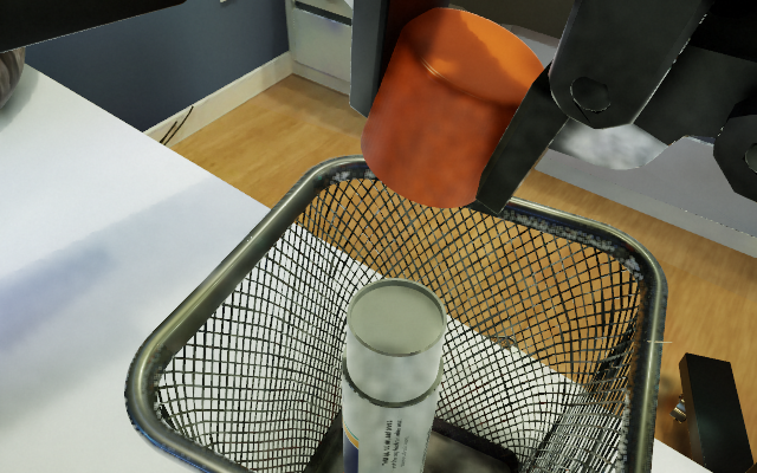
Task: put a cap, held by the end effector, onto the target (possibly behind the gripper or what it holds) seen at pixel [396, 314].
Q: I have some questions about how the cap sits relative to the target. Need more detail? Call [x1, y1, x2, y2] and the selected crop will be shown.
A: [200, 0, 650, 450]
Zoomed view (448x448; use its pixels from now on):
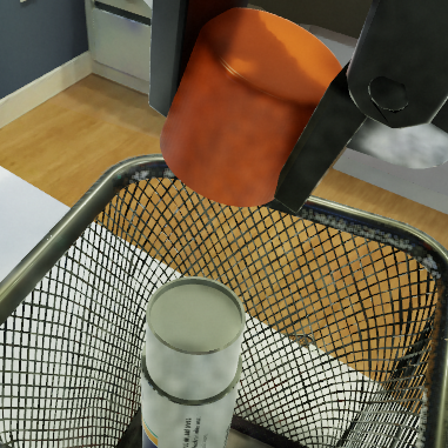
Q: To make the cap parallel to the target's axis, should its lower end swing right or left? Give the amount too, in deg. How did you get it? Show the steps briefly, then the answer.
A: Lower end at (223, 156)
20 mm back along its center line: (264, 76)
If it were straight, that would be at (234, 63)
The difference has a component of 31.3 px right
At about 5.63 px/mm, that's 31.3 / 5.63 = 5.6 mm
Its back end leans asin(5.6 / 20) = 16° that way, so its lower end points left
=> 16 degrees right
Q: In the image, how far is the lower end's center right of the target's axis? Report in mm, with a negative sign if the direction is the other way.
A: 2.6
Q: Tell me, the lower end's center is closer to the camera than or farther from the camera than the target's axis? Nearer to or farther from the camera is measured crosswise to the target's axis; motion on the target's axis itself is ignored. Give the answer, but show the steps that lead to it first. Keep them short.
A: Lower end at (223, 156), target at (195, 313)
Gap along the axis ≈ 38.5 mm
Pushed straight on, it lands at (209, 282)
Its miss has a component of 31.7 px farther from the camera
Scale that way ≈ 3.08 px/mm
Offset = 31.7 / 3.08 = 10.3 mm
=> farther
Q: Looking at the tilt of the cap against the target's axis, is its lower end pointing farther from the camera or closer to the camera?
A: farther
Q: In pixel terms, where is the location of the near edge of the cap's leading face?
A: (217, 203)
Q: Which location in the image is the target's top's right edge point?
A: (245, 318)
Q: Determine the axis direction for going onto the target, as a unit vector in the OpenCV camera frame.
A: [-0.03, 0.73, 0.68]
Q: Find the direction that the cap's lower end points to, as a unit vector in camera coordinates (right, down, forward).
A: [-0.30, 0.60, 0.75]
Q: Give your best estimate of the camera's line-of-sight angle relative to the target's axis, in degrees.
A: 39
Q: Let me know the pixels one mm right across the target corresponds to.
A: 4.2
